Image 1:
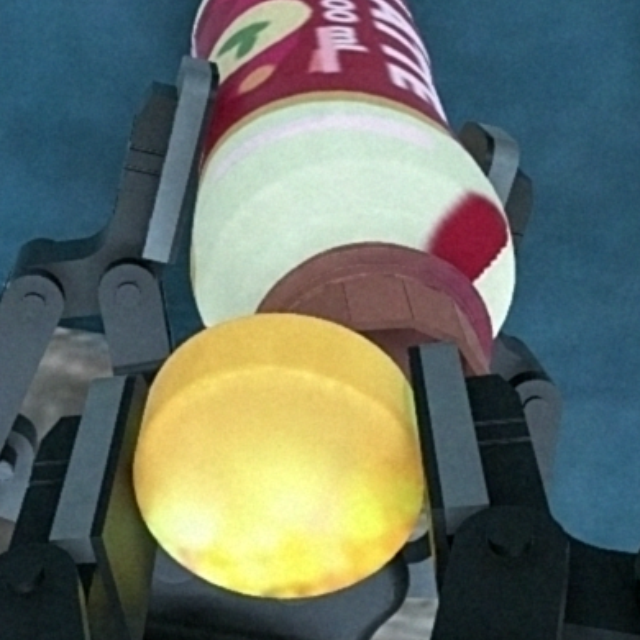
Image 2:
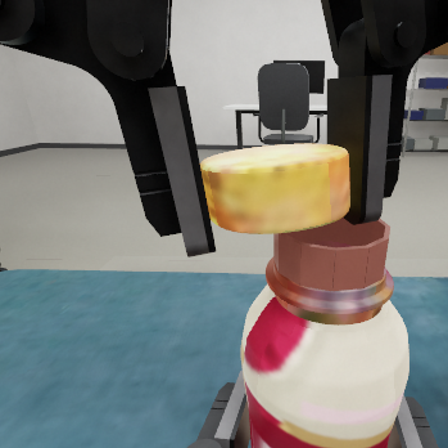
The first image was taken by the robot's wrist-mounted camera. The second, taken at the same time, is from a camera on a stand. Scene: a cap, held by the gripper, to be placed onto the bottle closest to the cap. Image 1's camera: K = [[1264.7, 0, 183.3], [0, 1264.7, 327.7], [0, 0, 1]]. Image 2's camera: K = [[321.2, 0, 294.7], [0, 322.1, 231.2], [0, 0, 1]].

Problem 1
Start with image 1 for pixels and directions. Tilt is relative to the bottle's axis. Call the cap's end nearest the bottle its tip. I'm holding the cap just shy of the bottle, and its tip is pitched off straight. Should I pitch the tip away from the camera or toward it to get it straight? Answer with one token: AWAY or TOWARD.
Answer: TOWARD
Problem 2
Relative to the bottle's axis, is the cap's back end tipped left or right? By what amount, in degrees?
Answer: Left, 4 deg
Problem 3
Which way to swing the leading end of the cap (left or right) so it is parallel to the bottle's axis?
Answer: Left
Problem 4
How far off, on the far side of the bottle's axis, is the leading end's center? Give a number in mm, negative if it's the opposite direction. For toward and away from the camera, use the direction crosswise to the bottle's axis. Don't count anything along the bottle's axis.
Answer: -4.3
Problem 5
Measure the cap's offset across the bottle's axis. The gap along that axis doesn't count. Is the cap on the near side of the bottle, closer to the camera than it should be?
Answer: Yes
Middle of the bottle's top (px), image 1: (381, 416)
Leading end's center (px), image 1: (283, 420)
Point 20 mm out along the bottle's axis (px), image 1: (399, 506)
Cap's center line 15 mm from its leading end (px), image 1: (280, 486)
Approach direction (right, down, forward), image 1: [0.02, -0.53, 0.85]
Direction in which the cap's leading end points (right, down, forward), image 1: [0.09, -0.52, 0.85]
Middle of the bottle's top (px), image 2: (331, 223)
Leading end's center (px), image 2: (280, 211)
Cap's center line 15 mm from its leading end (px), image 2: (275, 157)
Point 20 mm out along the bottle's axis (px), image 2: (336, 152)
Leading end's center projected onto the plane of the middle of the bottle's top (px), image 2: (280, 223)
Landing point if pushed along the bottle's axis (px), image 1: (281, 405)
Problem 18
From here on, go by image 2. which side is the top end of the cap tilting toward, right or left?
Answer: left
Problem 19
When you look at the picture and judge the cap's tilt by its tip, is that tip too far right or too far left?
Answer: The tip is too far right.
